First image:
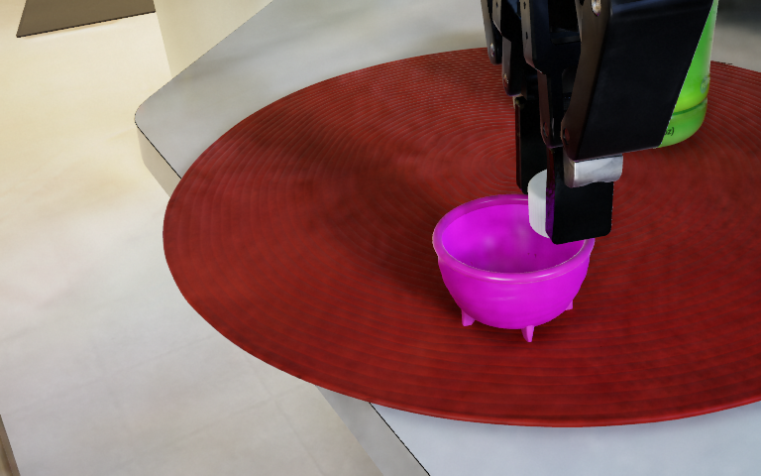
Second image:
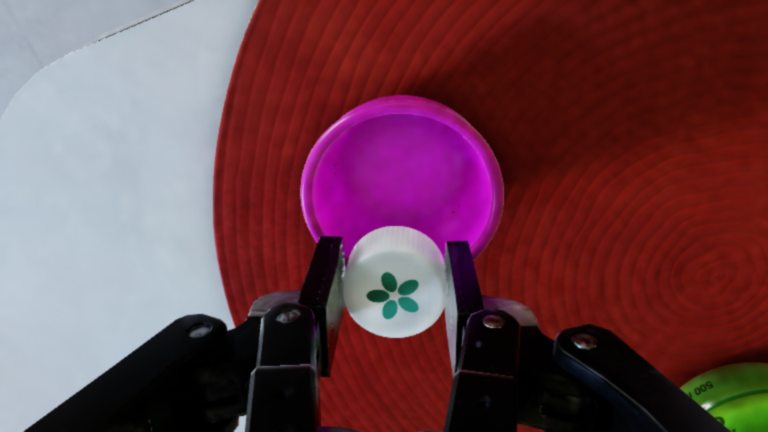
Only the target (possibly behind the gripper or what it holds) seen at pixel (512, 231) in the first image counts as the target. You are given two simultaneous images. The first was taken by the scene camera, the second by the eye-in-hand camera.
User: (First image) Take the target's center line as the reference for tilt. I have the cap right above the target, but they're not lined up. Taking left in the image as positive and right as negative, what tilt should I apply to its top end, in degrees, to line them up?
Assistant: -3°
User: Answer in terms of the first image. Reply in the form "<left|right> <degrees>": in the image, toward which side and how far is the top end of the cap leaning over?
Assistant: left 3
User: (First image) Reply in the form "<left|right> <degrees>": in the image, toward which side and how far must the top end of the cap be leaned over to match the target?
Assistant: right 3
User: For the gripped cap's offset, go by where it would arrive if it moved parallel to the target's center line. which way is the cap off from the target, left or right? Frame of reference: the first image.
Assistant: right
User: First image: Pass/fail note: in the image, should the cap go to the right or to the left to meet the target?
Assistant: To the left
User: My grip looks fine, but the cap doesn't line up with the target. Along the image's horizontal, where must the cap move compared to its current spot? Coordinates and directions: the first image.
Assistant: To the left of it.
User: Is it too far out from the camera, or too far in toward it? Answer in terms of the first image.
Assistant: Too far out from the camera, 5.7 mm.
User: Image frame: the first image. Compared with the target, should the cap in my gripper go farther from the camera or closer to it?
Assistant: It should go closer to the camera.
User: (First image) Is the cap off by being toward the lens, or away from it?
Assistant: Away from the lens, 5.7 mm.
